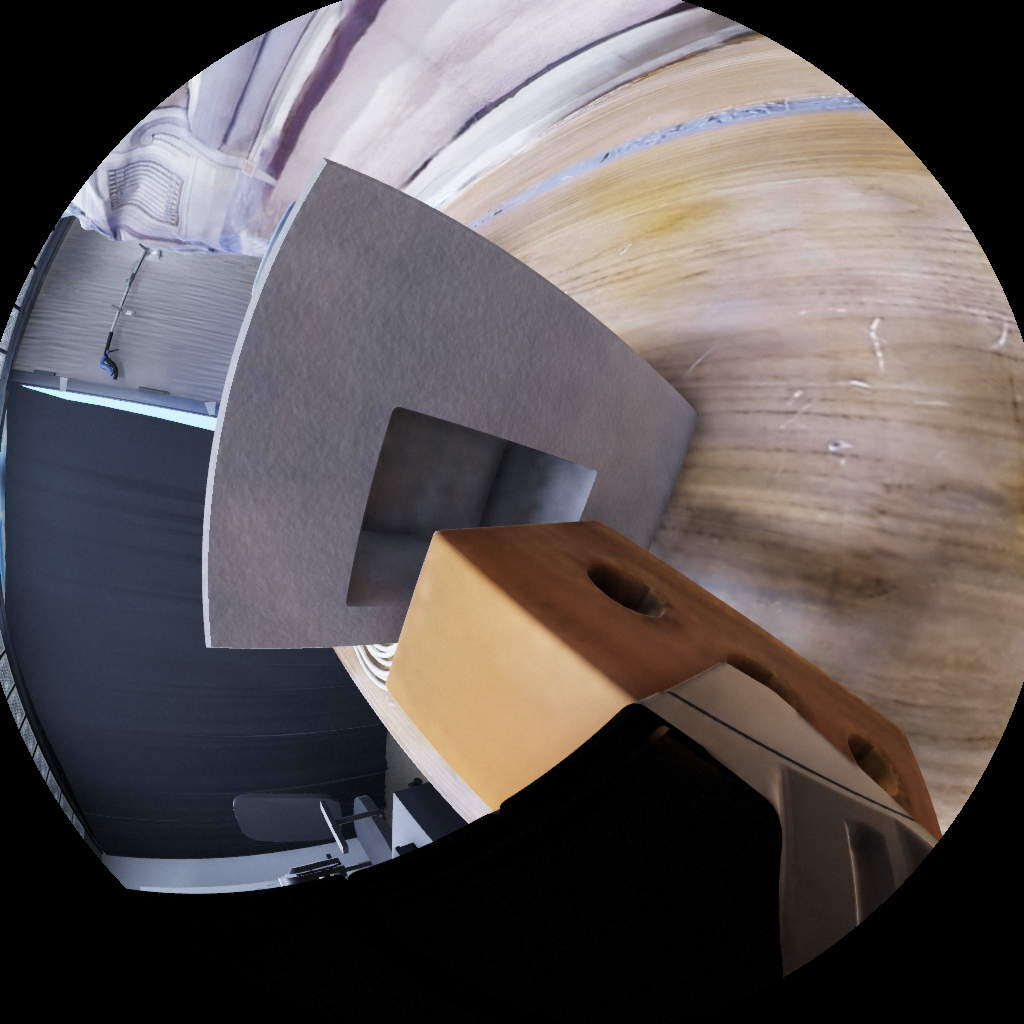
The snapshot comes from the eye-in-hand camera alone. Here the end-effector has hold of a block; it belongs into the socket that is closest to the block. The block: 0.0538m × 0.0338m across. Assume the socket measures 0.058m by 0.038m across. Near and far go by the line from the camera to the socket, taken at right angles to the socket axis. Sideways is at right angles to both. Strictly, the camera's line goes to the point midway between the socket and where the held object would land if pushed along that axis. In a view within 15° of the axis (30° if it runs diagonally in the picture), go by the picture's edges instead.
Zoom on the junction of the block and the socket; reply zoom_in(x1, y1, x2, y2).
zoom_in(290, 240, 760, 710)
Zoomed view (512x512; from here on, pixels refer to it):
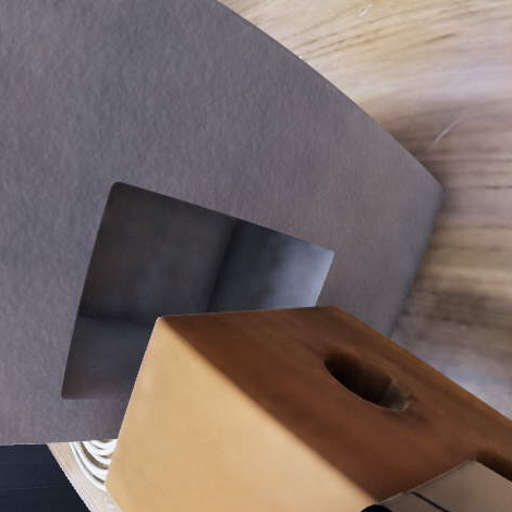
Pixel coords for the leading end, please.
(235, 383)
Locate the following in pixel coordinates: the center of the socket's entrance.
(219, 314)
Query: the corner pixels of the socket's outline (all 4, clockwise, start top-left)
(113, 180), (335, 251), (281, 389), (60, 399)
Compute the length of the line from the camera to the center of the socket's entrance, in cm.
8.0 cm
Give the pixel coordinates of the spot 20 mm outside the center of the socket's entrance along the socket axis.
(289, 361)
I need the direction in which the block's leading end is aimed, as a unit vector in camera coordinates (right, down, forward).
[-0.69, -0.49, 0.54]
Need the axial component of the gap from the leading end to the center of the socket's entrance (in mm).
9.2 mm
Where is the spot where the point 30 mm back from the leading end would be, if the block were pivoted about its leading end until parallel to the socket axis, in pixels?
(355, 478)
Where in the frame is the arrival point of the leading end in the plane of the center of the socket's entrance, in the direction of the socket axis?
(209, 360)
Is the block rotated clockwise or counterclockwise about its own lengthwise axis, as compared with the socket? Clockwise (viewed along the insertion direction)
Counterclockwise
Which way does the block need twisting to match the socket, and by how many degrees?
Clockwise, 3°
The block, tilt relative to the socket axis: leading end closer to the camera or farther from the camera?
Closer
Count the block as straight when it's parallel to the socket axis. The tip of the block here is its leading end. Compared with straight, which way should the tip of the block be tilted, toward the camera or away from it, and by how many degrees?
Away from the camera, 13°
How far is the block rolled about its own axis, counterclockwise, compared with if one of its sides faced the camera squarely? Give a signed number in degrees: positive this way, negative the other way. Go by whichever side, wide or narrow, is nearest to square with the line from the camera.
33
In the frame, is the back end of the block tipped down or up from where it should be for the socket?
down
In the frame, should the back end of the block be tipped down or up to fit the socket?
up
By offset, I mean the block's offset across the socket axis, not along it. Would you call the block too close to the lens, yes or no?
No
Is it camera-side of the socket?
No.
